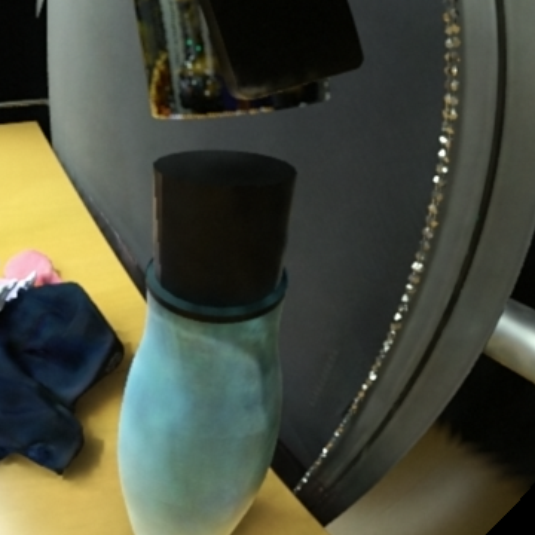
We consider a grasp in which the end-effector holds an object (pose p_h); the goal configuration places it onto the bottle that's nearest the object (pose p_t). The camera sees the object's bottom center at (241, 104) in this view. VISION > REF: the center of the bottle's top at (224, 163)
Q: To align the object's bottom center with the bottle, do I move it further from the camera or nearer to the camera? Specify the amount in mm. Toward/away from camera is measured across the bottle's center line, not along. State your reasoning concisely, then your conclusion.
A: Bottom at (241, 104), bottle at (224, 163)
Gap along the axis ≈ 14.1 mm
Pushed straight on, it lands at (239, 167)
Its miss has a component of 2.8 px nearer to the camera
Scale that way ≈ 1.04 px/mm
Offset = 2.8 / 1.04 = 2.7 mm
Answer: further, 2.7 mm
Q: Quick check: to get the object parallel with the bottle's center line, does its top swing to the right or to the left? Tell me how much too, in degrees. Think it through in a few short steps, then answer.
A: Bottom at (241, 104)
10 mm back along its center line: (235, 58)
If it were straight, that would be at (242, 58)
The difference has a component of 6.6 px to the left
At about 4.65 px/mm, that's 6.6 / 4.65 = 1.4 mm
Its top leans asin(1.4 / 10) = 8° that way, so its bottom points to the right
Answer: right, 8°
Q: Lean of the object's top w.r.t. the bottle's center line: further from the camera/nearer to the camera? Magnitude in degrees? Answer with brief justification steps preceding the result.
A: If it were straight, the object would be seen about 87° from end-on
It's seen about 84° from end-on
Its top leans 87 - 84 = 3° nearer to the camera, so its bottom points further from the camera
Answer: nearer, 3°
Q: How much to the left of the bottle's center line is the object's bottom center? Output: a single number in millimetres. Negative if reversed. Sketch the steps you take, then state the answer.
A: Bottom at (241, 104), bottle at (224, 163)
Gap along the axis ≈ 14.1 mm
Pushed straight on, it lands at (239, 167)
Its miss has a component of 14.4 px to the right
Scale that way ≈ 4.35 px/mm
Offset = 14.4 / 4.35 = 3.3 mm
Answer: -3.3
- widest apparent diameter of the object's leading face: 179 px
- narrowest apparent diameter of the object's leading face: 21 px
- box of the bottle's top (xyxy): [153, 149, 296, 185]
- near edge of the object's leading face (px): (244, 116)
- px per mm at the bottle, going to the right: 4.3
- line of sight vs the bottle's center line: 77°
